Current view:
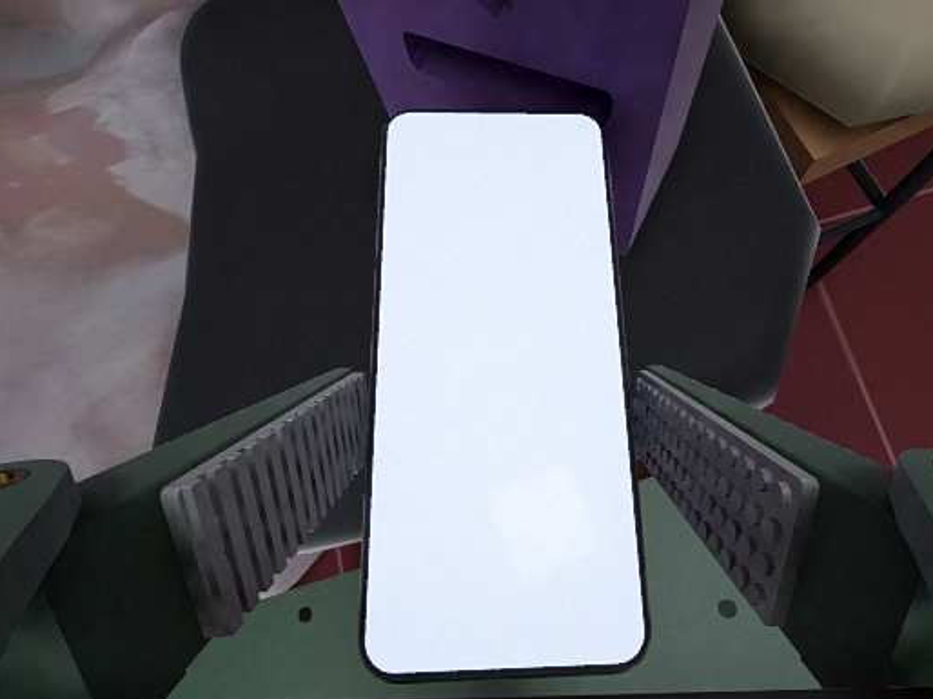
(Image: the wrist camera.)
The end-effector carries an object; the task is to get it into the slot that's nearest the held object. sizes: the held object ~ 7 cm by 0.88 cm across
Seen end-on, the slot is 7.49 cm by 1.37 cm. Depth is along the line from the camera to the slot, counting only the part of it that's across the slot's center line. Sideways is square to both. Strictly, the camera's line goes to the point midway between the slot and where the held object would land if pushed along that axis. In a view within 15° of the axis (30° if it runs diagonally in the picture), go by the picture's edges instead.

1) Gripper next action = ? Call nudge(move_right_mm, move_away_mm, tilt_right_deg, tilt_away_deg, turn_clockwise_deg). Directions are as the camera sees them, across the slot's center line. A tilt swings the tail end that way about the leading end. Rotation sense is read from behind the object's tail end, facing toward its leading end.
nudge(-2.6, 2.8, -21, 18, -7)
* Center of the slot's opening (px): (505, 80)
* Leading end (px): (494, 118)
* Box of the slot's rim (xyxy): [399, 29, 614, 132]
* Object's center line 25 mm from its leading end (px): (496, 184)
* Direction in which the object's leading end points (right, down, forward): [-0.03, -0.97, 0.22]
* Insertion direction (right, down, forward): [0.42, -0.90, 0.10]
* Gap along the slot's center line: 14.9 mm
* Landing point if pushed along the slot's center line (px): (514, 80)
